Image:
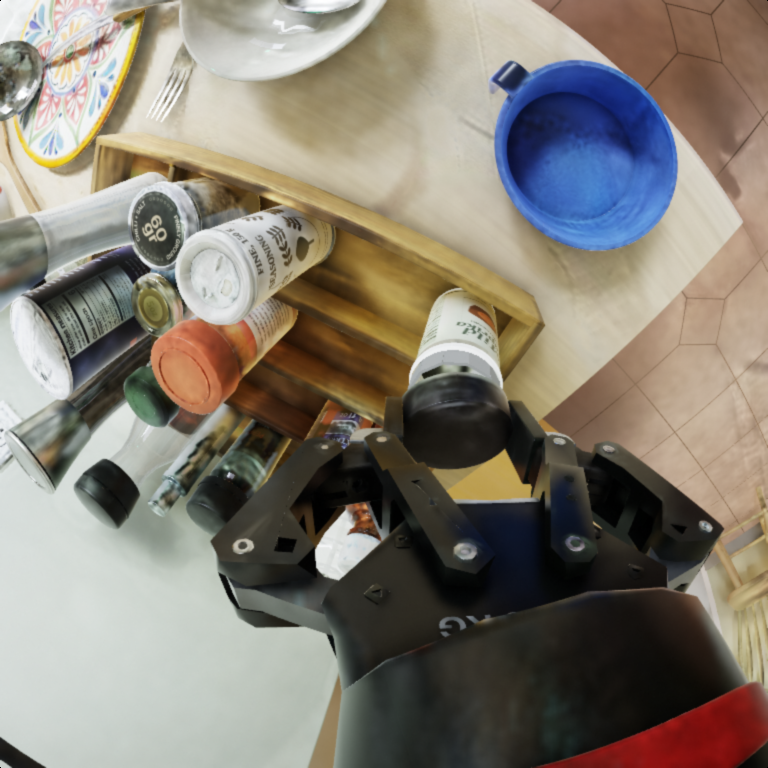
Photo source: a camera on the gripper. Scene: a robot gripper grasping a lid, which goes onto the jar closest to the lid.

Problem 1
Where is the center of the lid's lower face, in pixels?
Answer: (452, 411)

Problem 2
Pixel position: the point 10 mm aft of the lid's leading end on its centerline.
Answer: (454, 429)

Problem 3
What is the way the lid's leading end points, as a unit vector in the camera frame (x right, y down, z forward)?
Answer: [0.04, -0.71, 0.70]

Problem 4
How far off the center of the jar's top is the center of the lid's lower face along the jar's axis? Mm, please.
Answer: 7.5 mm

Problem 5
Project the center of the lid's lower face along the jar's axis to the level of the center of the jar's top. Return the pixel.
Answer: (454, 402)

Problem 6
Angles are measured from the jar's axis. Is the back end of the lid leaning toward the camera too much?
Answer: No

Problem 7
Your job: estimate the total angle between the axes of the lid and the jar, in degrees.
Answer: 16
